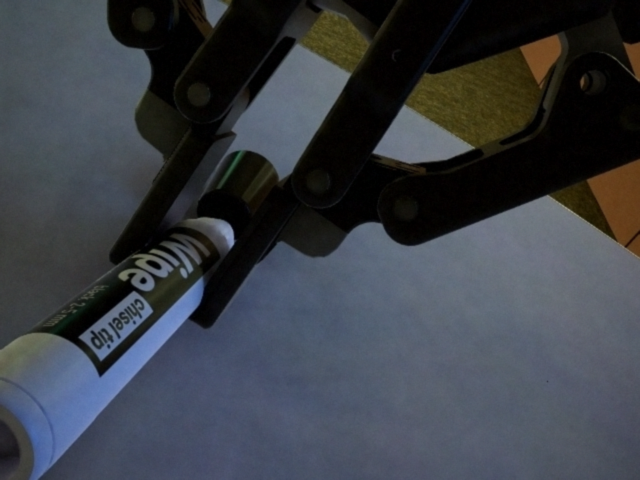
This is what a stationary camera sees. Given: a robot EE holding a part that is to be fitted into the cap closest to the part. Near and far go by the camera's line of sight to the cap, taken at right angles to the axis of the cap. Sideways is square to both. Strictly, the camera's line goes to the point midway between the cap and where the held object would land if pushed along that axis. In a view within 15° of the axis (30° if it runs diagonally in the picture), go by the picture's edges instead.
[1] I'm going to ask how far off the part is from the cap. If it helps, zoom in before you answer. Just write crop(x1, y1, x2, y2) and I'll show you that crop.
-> crop(130, 180, 350, 400)
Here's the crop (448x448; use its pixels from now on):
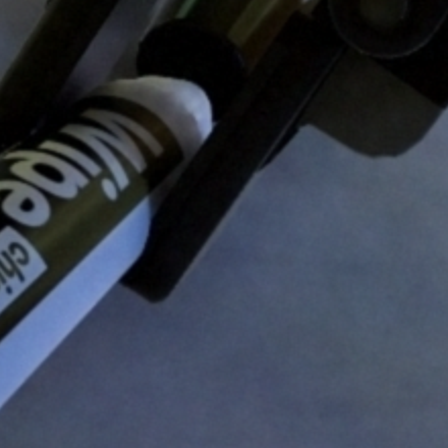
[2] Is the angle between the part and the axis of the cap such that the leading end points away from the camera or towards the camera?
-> Away
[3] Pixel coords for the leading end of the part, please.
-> (182, 108)
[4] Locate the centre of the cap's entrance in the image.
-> (190, 73)
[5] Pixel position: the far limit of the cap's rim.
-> (167, 108)
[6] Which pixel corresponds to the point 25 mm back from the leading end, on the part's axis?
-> (116, 167)
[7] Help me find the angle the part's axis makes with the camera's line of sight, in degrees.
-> 24.6
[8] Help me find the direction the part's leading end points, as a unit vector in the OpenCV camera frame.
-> [0.19, -0.29, 0.94]
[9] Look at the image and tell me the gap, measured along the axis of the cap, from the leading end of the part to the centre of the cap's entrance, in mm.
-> 8
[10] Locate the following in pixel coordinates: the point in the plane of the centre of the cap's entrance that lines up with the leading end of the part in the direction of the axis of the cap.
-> (201, 80)
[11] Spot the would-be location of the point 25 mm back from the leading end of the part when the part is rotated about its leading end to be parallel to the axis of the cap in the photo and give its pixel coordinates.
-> (110, 215)
